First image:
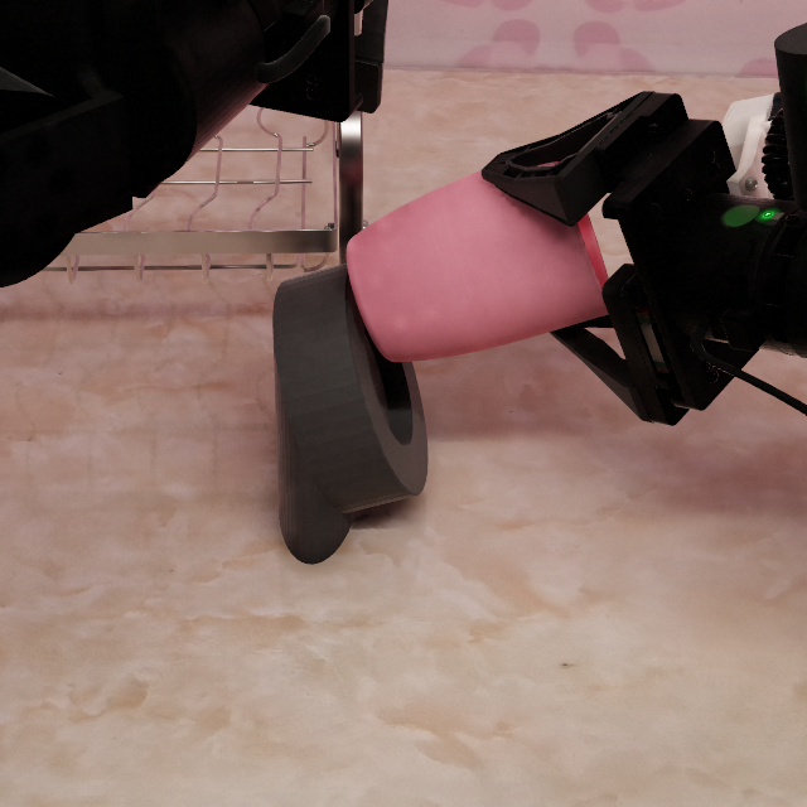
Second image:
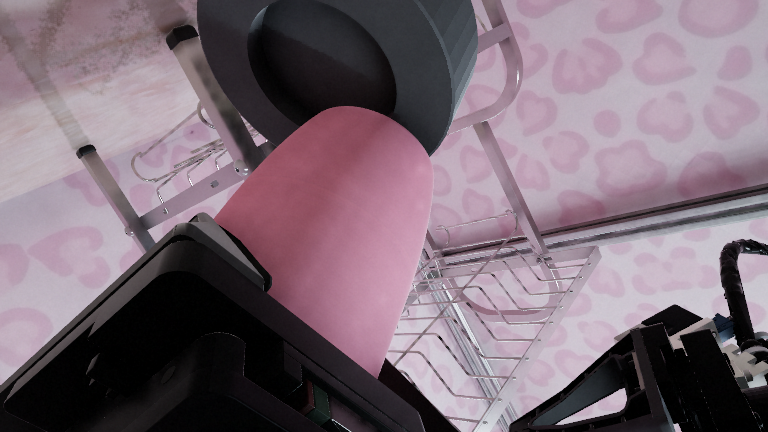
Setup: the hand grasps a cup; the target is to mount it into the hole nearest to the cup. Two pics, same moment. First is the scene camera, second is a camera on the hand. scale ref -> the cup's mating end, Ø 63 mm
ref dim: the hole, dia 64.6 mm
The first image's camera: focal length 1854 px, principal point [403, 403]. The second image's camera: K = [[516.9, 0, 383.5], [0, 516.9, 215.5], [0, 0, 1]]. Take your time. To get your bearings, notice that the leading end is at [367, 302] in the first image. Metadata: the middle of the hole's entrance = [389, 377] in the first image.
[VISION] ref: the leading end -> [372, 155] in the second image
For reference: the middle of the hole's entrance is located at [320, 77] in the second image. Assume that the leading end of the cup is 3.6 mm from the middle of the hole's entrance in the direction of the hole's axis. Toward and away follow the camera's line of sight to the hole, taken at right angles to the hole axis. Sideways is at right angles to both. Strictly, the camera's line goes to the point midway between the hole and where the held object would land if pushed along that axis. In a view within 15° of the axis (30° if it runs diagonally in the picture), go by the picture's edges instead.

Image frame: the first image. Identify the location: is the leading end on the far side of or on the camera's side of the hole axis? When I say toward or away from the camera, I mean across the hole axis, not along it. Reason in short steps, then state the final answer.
The first image: leading end at [367, 302], hole at [389, 377]
The second image: leading end at [372, 155], hole at [320, 77]
Let g be the gap along the axis, d the offset away from the first image's camera, and s the offset downward in the first image
s ≈ -35.1 mm
In the first image it looks -0.7 mm out along the axis: 0.97 g + 0.23 d + 0.01 s = -0.7
In the second image it looks 36.8 mm across the axis (right is positive): -0.71 d - 0.7 s = 36.8
Solving: g = 3.7 mm, d = -17.2 mm
=> Camera's side
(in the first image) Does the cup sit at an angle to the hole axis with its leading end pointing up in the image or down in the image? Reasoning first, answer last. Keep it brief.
Leading end at [367, 302]
50 mm back along its center line: [473, 265]
If it were straight, that would be at [475, 272]
The difference has a component of 7.7 px up in the image
At about 2.29 px/mm, that's 7.7 / 2.29 = 3.4 mm
Its back end leans asin(3.4 / 50) = 4° that way, so its leading end points down in the image
=> Down
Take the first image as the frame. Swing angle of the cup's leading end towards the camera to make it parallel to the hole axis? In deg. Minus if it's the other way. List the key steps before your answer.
If it were straight, the cup would be seen about 76° from end-on
It's seen about 79° from end-on
Its back end leans 79 - 76 = 3° away from the camera, so its leading end points towards the camera
=> -3
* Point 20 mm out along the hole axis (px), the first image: [431, 366]
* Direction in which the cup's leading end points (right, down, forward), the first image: [-0.93, 0.31, 0.19]
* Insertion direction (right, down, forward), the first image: [-0.94, 0.24, 0.23]
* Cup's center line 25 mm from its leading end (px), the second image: [348, 198]
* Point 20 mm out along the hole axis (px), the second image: [297, 107]
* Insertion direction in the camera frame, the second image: [0.35, -0.72, 0.59]
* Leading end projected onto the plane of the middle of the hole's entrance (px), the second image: [375, 149]
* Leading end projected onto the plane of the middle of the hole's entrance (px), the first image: [360, 304]
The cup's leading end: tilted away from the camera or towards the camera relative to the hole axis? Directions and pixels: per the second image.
Towards
